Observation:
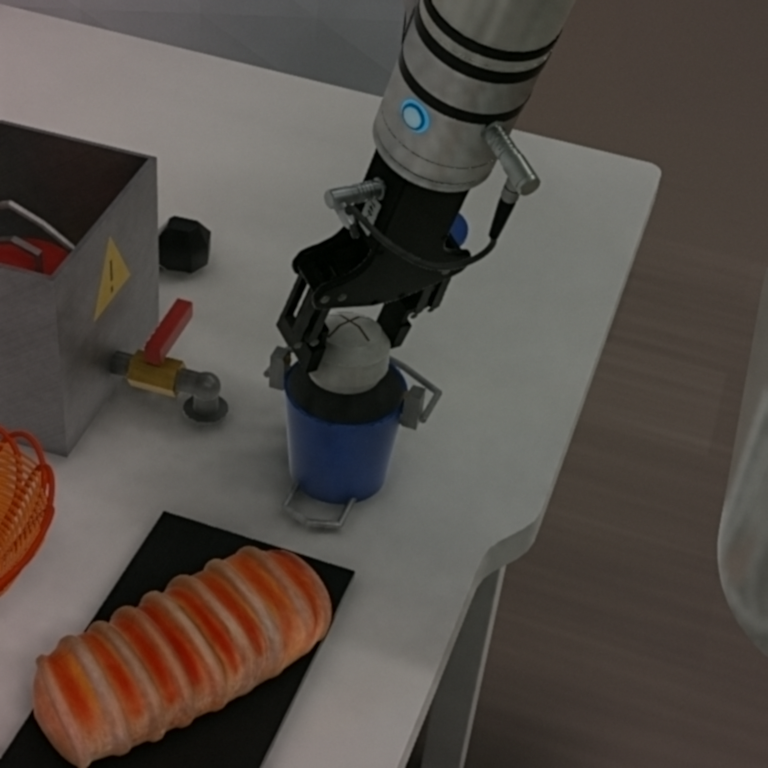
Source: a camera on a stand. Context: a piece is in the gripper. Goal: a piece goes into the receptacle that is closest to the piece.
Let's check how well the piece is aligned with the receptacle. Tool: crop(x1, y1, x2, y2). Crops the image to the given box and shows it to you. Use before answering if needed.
crop(240, 240, 490, 490)
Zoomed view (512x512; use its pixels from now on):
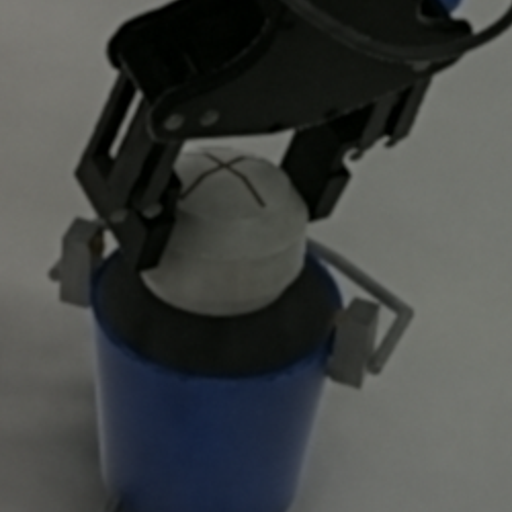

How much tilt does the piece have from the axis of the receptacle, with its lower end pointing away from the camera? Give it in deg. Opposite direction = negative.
-5

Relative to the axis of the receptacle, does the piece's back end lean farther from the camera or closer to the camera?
Farther

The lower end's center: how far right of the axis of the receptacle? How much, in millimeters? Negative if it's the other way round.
-1.6

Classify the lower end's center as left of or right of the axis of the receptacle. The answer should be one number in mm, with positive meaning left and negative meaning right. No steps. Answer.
1.6

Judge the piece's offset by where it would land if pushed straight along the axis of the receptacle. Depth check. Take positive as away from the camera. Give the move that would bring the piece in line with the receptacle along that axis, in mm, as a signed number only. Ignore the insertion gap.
-2.2

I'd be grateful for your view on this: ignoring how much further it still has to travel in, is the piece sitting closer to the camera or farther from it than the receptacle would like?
farther
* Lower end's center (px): (213, 276)
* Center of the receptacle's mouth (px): (217, 299)
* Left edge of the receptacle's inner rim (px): (97, 288)
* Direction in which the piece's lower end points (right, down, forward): [-0.10, 0.82, 0.57]
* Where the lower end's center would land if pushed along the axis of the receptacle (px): (211, 293)
